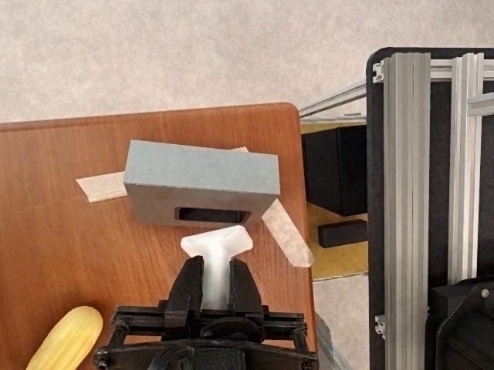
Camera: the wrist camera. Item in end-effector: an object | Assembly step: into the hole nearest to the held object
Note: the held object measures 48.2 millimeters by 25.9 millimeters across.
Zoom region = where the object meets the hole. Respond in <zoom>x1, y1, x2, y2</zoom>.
<zoom>130, 160, 300, 330</zoom>
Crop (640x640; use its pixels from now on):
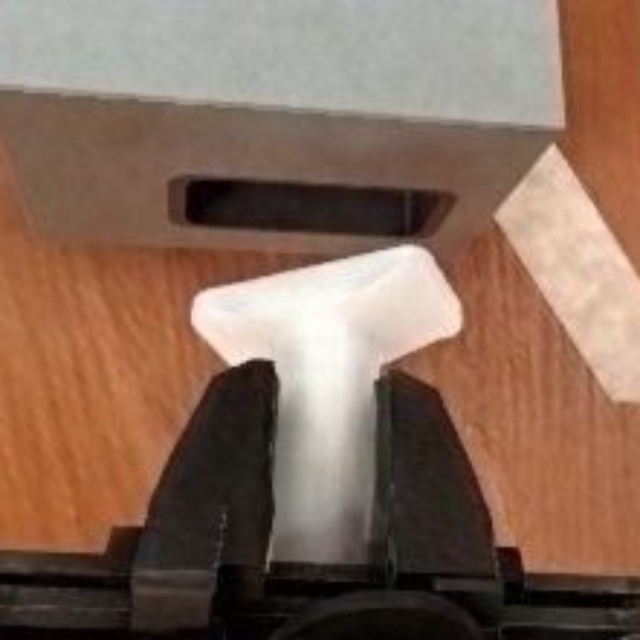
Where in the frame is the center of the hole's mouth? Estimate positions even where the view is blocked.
x=310, y=209
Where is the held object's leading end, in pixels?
x=328, y=301
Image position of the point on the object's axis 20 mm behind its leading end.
x=324, y=396
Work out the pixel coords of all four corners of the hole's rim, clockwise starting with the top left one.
x=186, y=177, x=445, y=194, x=416, y=237, x=185, y=224
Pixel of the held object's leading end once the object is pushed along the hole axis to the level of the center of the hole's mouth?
x=331, y=198
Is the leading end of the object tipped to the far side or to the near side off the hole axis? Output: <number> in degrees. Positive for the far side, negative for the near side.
18
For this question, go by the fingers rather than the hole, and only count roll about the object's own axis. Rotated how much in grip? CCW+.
+27°
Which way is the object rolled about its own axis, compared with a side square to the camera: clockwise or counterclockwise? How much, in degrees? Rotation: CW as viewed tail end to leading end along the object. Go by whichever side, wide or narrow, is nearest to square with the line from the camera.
24 degrees counterclockwise
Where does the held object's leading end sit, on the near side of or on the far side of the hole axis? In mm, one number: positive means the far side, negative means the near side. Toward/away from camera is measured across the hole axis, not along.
-7
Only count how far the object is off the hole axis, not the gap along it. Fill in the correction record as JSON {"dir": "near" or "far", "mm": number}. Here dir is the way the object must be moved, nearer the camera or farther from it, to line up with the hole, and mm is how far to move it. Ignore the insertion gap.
{"dir": "far", "mm": 7}
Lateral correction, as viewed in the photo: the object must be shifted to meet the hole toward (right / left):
Left
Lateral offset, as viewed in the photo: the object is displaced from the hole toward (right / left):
Right
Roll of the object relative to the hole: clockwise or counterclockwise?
counterclockwise
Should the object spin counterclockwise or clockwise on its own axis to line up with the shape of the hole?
clockwise
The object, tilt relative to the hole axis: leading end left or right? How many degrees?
1 degree right
